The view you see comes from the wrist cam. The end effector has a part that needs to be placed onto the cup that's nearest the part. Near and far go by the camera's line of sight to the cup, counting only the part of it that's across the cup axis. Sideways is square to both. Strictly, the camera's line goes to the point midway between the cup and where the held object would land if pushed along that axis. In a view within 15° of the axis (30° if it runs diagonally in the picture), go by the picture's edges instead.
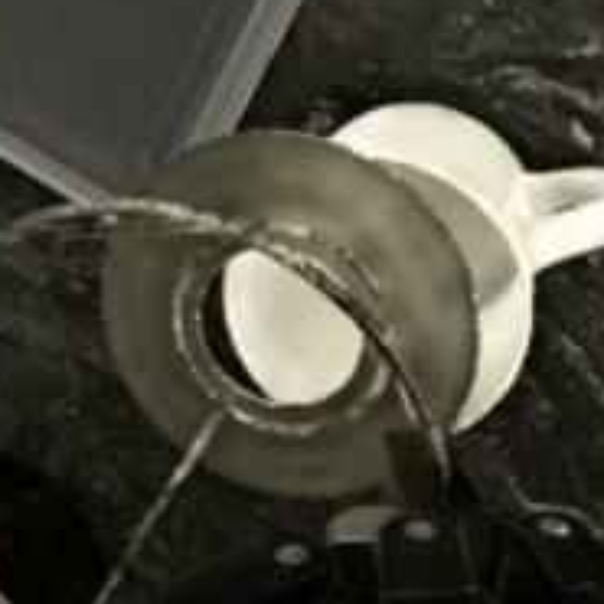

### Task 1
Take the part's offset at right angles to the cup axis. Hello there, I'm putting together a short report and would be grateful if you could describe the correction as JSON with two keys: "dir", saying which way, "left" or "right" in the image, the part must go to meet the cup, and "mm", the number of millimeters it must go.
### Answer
{"dir": "right", "mm": 17.2}
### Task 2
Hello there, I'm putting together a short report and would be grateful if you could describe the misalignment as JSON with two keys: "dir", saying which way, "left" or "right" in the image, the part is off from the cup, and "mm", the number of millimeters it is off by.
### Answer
{"dir": "left", "mm": 17.2}
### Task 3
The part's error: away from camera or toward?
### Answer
Away from the camera.
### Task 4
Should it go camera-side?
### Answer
Yes.
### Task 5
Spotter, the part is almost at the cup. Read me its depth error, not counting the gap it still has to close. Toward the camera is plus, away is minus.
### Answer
-15.3 mm
